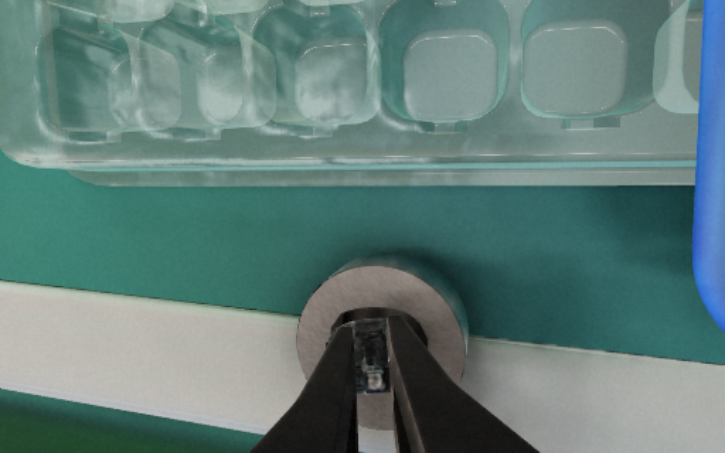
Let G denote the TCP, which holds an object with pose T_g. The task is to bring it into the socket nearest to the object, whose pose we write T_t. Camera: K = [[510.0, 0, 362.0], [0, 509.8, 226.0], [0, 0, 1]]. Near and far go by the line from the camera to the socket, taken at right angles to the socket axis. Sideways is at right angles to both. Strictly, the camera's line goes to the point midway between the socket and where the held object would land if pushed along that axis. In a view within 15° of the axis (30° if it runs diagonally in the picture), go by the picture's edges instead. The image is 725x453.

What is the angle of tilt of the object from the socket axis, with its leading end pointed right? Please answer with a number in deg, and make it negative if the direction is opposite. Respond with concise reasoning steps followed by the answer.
Leading end at (372, 356)
20 mm back along its center line: (375, 401)
If it were straight, that would be at (353, 390)
The difference has a component of 25.3 px right
At about 4.66 px/mm, that's 25.3 / 4.66 = 5.4 mm
Its tail end leans asin(5.4 / 20) = 16° that way, so its leading end points left
Answer: -16
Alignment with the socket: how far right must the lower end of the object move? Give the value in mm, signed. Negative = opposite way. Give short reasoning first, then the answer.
Leading end at (372, 356), socket at (377, 349)
Gap along the axis ≈ 4.1 mm
Pushed straight in, it lands at (375, 350)
Its miss has a component of 1.0 px left
Scale that way ≈ 3.84 px/mm
Offset = 1.0 / 3.84 = 0.3 mm
Answer: 0.3
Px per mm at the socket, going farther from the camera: 3.5
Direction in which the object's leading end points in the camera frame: [-0.02, -0.25, 0.97]
